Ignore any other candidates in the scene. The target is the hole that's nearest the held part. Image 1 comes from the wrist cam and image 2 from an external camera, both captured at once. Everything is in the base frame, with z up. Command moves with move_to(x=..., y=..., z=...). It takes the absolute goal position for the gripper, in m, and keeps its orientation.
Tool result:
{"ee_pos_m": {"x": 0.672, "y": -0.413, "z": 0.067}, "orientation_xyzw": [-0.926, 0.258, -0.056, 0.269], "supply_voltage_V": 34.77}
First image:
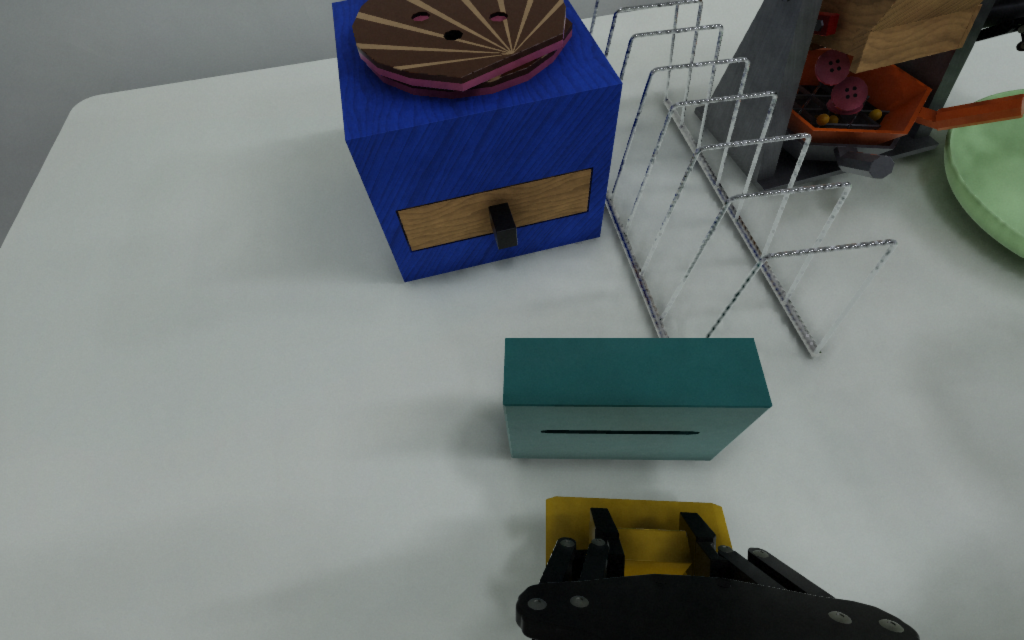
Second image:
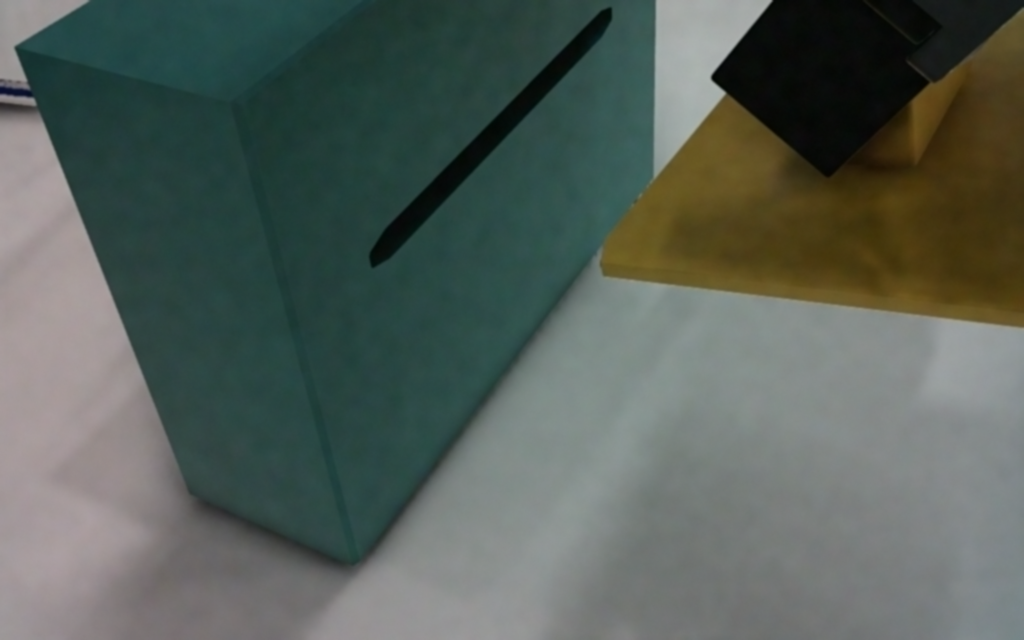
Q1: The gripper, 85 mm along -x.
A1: move_to(x=0.587, y=-0.413, z=0.067)
